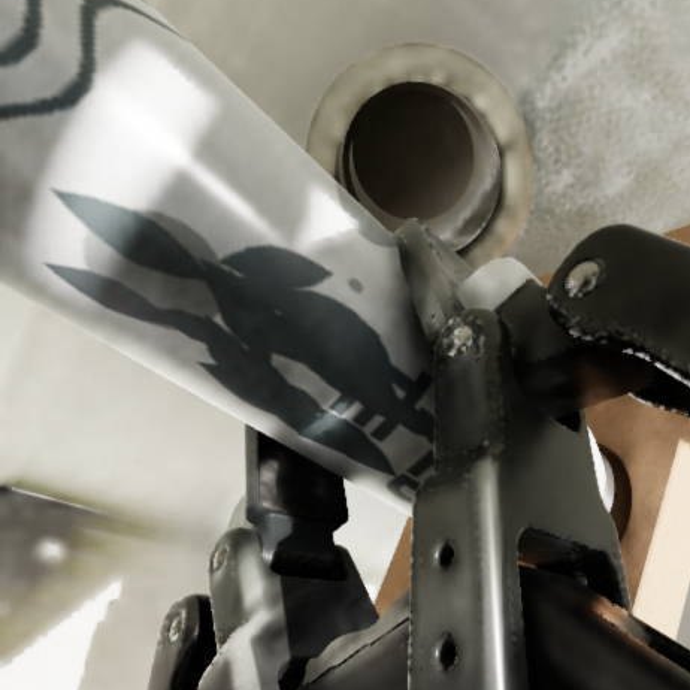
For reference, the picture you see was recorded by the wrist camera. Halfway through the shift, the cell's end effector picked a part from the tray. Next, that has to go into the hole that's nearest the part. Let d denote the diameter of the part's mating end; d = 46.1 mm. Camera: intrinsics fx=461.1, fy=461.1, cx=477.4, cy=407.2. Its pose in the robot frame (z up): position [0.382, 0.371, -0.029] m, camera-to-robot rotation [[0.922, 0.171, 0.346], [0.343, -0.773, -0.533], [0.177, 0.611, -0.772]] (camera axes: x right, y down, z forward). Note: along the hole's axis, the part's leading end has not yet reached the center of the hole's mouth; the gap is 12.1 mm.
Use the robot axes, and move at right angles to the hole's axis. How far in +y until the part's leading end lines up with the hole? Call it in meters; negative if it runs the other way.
-0.0022
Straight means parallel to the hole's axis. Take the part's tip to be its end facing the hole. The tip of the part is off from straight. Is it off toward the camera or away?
away
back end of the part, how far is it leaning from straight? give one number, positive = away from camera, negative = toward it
-2°
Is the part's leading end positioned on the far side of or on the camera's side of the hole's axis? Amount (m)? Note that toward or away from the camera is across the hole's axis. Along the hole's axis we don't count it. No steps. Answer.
camera's side, 0.0044 m
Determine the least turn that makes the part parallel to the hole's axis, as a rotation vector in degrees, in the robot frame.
[1, 4, 8]
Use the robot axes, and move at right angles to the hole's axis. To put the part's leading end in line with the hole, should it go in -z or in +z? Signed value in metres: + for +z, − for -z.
-0.0037
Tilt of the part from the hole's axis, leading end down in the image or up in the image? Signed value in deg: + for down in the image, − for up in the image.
9
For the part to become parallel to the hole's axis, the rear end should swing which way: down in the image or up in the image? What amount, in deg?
down, 9 deg
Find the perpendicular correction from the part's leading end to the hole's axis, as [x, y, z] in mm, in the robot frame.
[-0.7, -2.2, -3.7]
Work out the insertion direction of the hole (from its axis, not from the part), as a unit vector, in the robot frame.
[0.95, -0.32, 0.00]
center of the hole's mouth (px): (570, 507)
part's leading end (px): (554, 500)
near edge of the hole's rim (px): (625, 532)
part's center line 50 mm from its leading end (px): (440, 416)
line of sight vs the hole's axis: 45 deg
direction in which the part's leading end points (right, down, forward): [0.68, 0.54, 0.50]
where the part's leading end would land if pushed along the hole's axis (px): (579, 512)
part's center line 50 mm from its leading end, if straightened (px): (423, 441)
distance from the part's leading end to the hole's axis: 0.0044 m
